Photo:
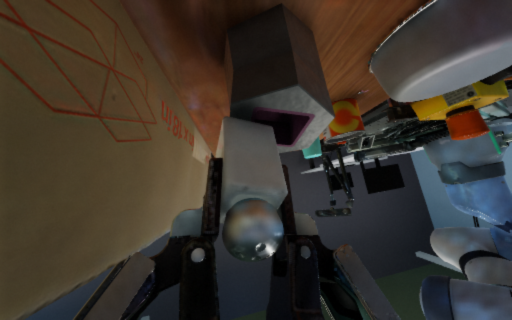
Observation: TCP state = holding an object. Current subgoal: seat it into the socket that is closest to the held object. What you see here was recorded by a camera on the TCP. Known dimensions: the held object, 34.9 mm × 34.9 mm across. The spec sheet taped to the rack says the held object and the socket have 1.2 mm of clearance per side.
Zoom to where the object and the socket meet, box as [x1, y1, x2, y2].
[90, 40, 360, 310]
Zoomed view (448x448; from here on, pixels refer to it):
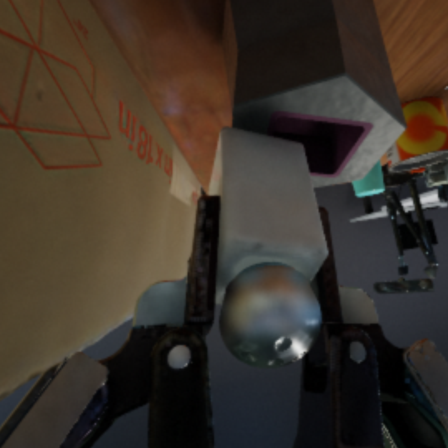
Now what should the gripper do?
Swing the object's back end 7° left and 23° away from the camera, pivoting on its leading end. Turn it 8° counterclockwise, as seen from its back end. Shift the object 25.3 mm right and 1.2 mm away from the camera. Then push it straight in.
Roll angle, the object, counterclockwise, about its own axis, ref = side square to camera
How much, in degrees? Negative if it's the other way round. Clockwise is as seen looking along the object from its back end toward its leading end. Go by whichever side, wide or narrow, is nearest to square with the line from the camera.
-20
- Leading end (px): [254, 169]
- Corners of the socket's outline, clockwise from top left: [277, 115], [366, 126], [334, 175], [263, 168]
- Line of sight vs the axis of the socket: 53°
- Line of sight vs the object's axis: 33°
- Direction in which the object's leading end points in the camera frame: [-0.12, -0.63, 0.77]
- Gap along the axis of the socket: 10.5 mm
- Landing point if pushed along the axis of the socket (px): [254, 149]
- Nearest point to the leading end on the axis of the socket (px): [311, 169]
